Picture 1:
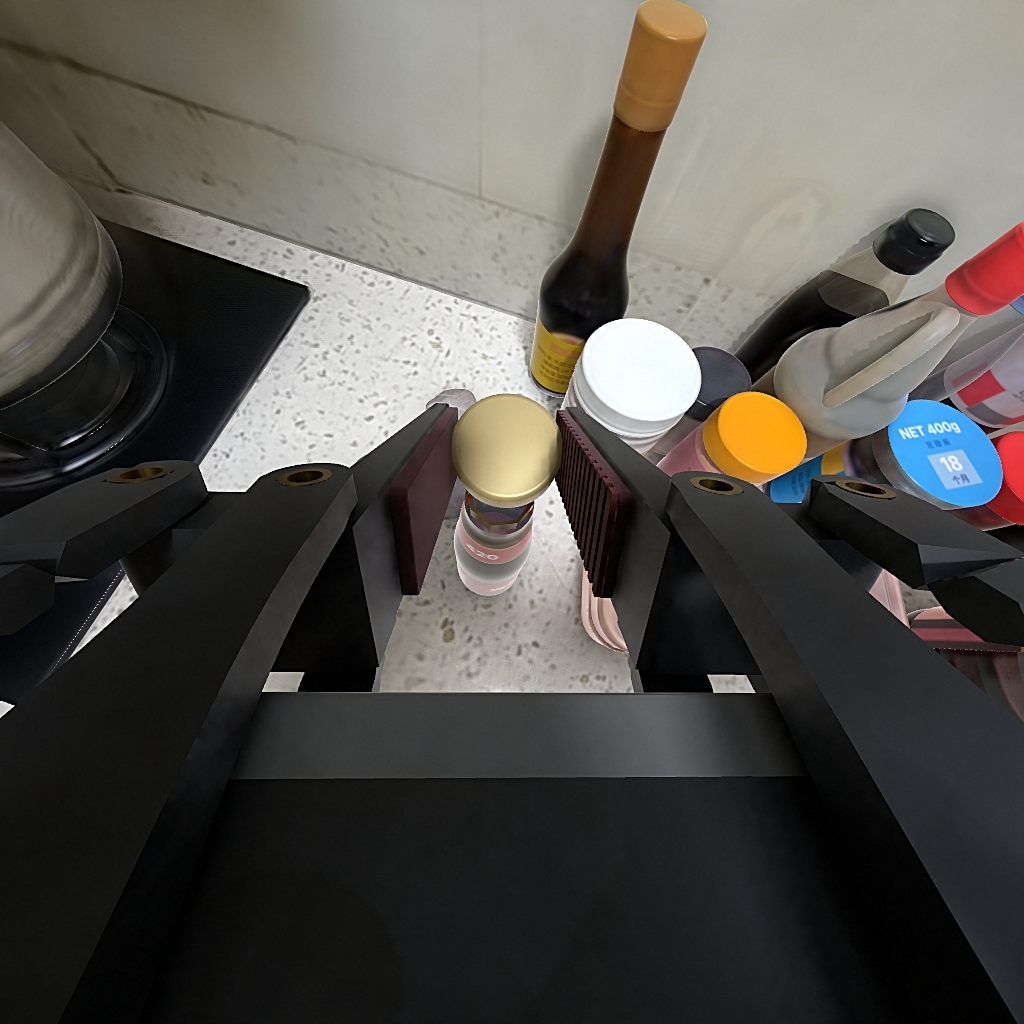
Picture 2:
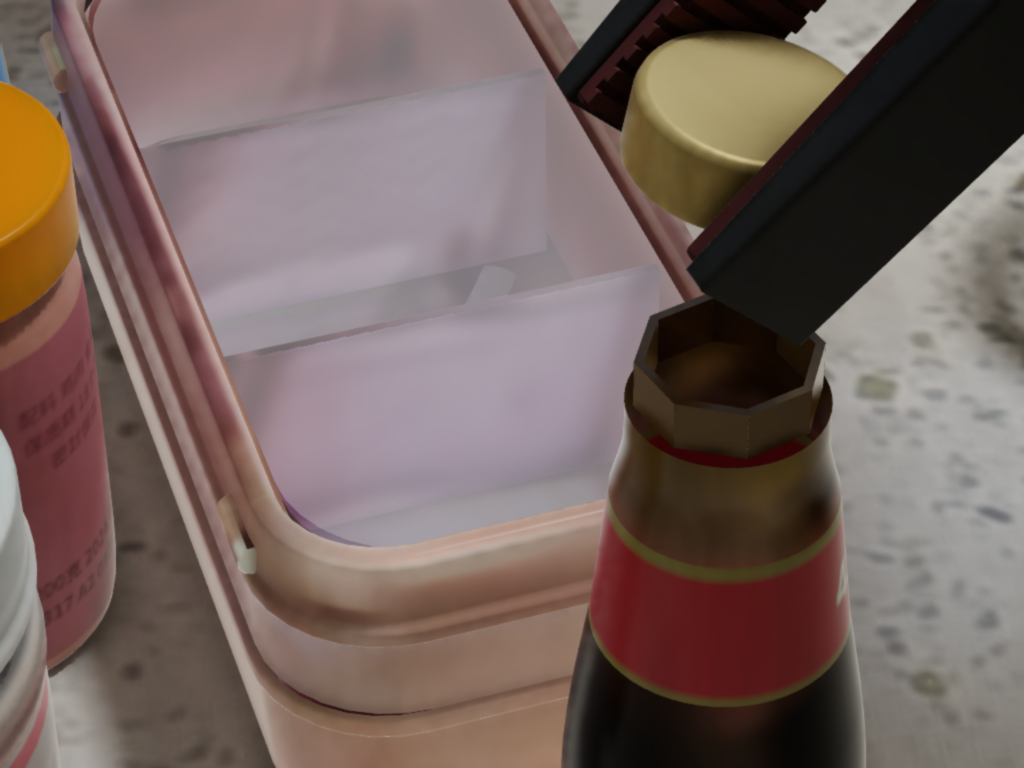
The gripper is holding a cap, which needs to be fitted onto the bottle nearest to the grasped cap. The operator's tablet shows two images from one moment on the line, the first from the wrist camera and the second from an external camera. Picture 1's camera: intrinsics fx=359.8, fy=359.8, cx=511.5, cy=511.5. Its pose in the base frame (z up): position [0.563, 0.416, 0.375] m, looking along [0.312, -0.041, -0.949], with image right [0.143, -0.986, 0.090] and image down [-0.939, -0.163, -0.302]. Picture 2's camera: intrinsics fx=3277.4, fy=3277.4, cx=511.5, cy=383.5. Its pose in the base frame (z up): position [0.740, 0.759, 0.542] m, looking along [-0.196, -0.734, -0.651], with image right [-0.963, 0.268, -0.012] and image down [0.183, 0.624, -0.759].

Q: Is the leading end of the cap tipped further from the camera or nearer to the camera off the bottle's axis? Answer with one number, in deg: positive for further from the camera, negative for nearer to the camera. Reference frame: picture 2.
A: -1
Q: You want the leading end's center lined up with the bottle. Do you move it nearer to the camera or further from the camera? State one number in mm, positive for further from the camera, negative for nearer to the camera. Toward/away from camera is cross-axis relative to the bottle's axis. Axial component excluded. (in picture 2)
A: 0.3
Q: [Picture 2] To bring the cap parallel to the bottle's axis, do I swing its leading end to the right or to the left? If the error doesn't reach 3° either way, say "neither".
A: right
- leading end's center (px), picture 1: [506, 457]
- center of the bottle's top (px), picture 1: [501, 494]
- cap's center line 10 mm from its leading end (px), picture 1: [507, 447]
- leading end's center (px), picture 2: [738, 166]
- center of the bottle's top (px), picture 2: [730, 352]
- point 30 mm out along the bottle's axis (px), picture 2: [736, 187]
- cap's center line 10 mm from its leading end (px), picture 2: [752, 107]
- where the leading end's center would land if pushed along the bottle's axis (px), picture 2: [730, 353]
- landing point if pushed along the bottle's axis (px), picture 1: [500, 493]
